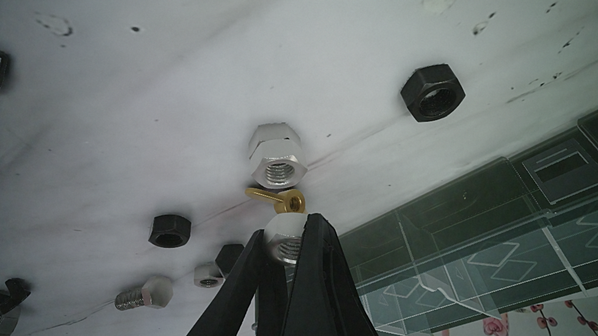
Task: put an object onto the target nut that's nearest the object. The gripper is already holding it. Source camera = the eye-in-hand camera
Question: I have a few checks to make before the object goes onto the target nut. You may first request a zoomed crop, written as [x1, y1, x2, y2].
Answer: [200, 130, 370, 300]
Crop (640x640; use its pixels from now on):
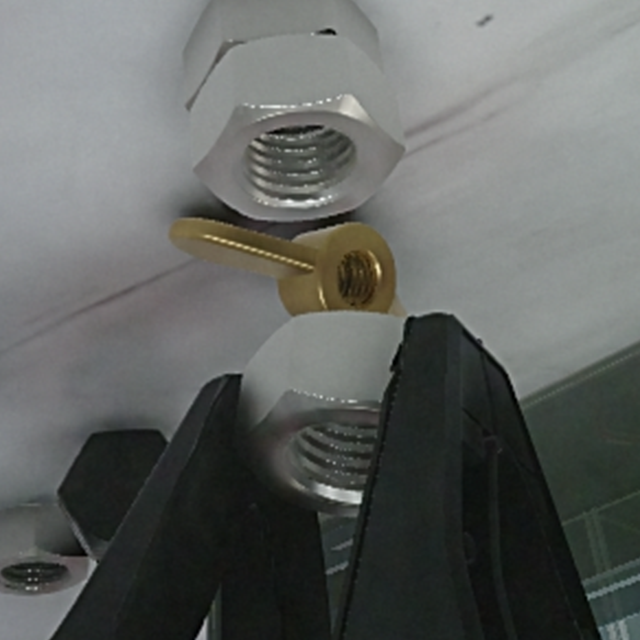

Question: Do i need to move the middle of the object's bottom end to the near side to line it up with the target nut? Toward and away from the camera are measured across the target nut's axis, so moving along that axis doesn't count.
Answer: yes

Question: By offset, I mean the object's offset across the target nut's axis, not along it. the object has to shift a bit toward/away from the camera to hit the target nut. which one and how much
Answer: toward, 4.0 mm

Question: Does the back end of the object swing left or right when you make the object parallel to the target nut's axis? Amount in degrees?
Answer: 11 degrees right

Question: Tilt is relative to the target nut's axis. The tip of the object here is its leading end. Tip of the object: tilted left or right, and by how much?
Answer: Right by 11°

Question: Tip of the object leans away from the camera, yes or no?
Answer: Yes

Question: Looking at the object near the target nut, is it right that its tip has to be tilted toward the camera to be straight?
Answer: Yes

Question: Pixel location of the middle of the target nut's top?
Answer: (302, 168)

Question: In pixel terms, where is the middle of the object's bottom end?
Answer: (360, 371)

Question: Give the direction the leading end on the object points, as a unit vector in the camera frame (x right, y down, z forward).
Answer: [0.06, -0.71, 0.70]

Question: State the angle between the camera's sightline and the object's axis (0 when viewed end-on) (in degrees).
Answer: 55

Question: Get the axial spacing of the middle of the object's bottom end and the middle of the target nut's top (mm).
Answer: 26.6

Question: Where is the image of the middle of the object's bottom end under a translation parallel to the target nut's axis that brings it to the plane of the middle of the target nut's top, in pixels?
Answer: (334, 183)

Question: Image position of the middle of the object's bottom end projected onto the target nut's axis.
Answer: (324, 359)

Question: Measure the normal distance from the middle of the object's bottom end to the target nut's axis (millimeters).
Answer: 5.5
